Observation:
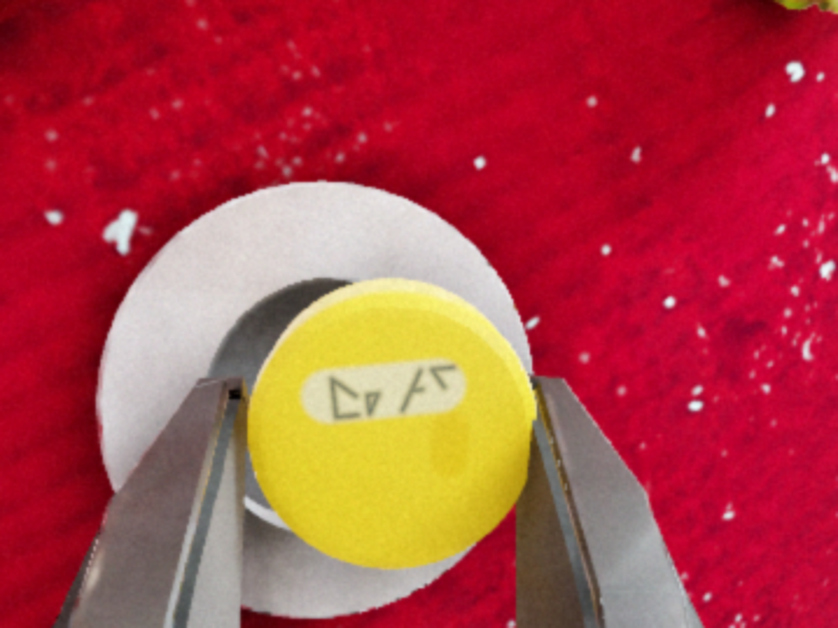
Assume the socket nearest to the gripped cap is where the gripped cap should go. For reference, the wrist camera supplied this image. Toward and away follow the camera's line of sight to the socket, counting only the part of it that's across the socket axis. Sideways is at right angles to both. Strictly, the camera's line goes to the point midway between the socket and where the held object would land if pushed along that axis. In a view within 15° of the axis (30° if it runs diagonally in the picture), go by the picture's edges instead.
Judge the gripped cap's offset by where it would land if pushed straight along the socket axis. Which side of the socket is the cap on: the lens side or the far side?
the far side

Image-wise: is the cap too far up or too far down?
Too far up

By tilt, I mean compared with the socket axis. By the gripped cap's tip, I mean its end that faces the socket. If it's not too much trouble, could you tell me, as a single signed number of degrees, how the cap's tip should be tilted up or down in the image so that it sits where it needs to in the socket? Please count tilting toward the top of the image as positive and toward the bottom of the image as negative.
-13°

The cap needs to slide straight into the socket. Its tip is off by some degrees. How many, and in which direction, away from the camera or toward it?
10 degrees, away from the camera.

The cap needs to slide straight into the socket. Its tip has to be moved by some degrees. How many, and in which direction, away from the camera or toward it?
10 degrees, toward the camera.
